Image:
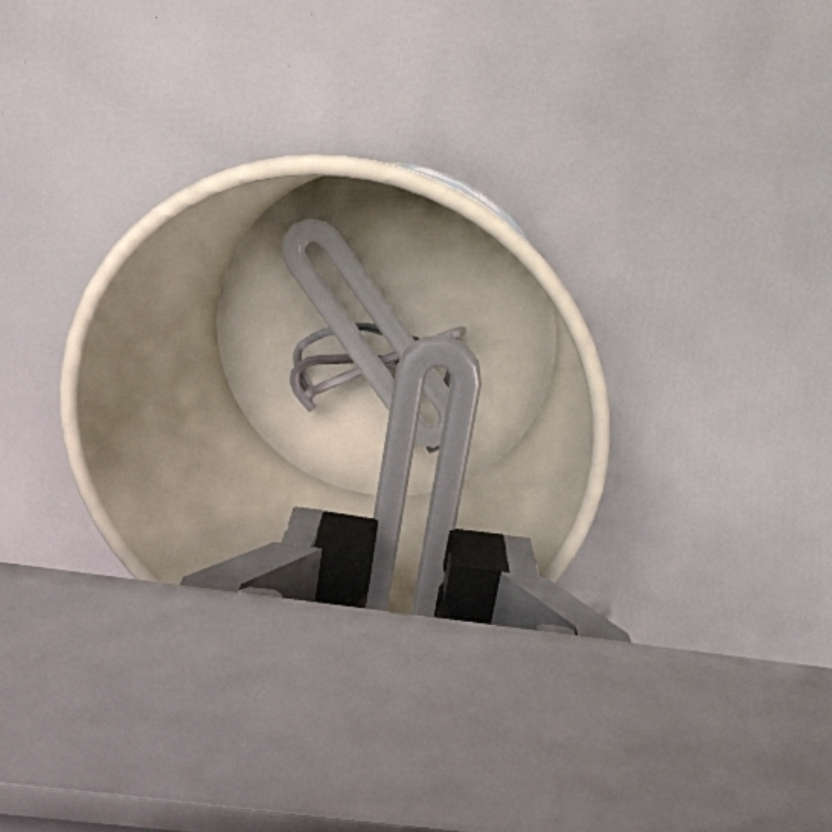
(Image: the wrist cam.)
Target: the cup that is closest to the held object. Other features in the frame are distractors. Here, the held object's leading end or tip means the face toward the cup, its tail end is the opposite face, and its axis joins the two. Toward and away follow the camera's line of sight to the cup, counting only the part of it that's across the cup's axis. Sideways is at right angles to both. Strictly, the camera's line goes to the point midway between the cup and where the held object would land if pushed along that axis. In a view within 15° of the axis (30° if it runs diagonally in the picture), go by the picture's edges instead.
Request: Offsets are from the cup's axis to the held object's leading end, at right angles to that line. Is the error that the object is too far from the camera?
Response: Yes
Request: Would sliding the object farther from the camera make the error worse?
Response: Yes
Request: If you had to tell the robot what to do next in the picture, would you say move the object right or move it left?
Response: I'd say move it left.
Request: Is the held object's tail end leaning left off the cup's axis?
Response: no
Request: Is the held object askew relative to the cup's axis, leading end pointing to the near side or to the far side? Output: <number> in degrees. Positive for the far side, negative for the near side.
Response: 3
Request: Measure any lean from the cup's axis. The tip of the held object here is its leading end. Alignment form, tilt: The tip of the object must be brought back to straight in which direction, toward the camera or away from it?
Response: The tip must be brought back 3° toward the camera.
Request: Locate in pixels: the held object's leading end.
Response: (417, 500)
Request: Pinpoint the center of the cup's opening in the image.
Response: (332, 441)
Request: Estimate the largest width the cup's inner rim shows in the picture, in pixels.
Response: 528
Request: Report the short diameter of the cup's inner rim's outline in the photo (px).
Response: 479
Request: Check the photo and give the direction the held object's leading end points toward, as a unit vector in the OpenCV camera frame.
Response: [-0.06, -0.32, 0.95]
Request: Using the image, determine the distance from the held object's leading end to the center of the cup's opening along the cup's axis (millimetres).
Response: 3
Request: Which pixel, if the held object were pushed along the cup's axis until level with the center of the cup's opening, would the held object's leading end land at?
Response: (419, 492)
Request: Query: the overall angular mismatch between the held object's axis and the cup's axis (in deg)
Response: 6
